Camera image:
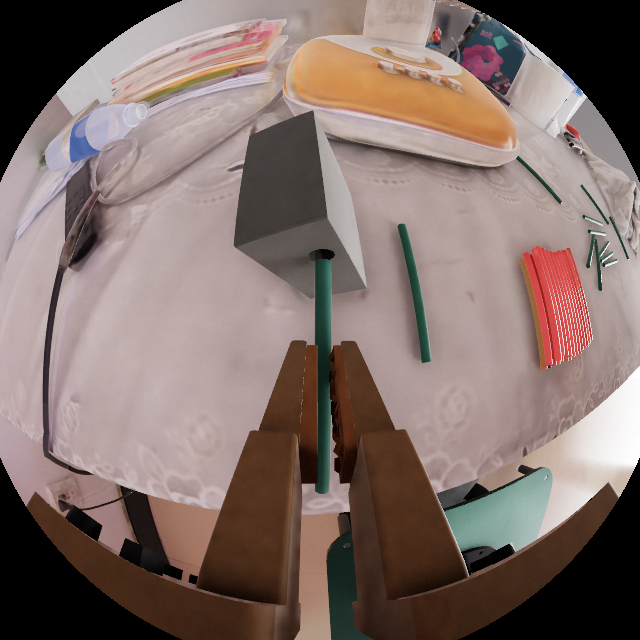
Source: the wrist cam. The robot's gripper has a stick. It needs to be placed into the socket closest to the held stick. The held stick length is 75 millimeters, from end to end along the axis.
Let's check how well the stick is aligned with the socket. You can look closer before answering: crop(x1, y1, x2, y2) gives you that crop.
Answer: crop(270, 230, 390, 350)
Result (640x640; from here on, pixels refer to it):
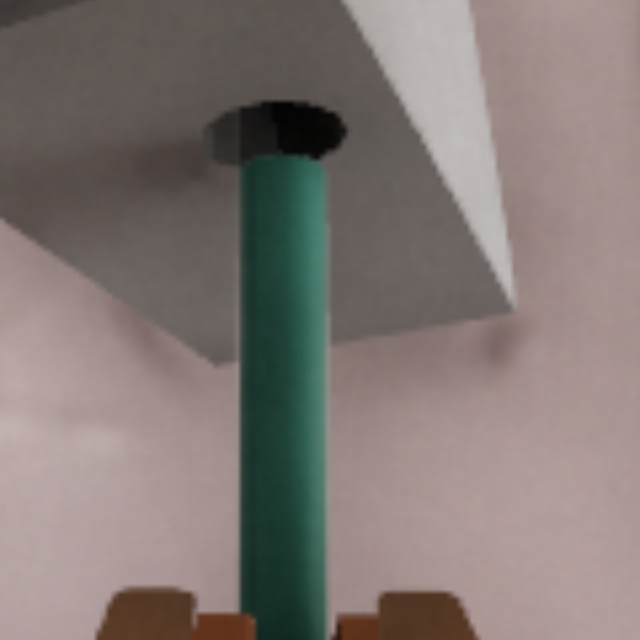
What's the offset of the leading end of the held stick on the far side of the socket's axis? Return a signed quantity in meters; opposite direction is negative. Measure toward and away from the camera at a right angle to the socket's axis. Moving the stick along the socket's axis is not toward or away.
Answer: 0.0000
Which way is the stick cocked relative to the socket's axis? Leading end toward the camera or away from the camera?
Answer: Toward
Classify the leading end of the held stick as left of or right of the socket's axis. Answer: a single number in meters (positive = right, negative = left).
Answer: 0.0004
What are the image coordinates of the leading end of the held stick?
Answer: x=282, y=165
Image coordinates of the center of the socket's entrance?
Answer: x=273, y=137
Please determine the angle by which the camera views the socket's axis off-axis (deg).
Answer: 62°
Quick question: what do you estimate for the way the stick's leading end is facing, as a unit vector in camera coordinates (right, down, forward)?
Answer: [0.00, -1.00, 0.08]
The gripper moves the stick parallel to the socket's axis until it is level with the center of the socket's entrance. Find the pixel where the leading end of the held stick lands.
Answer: x=279, y=136
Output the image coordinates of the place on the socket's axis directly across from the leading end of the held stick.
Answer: x=275, y=166
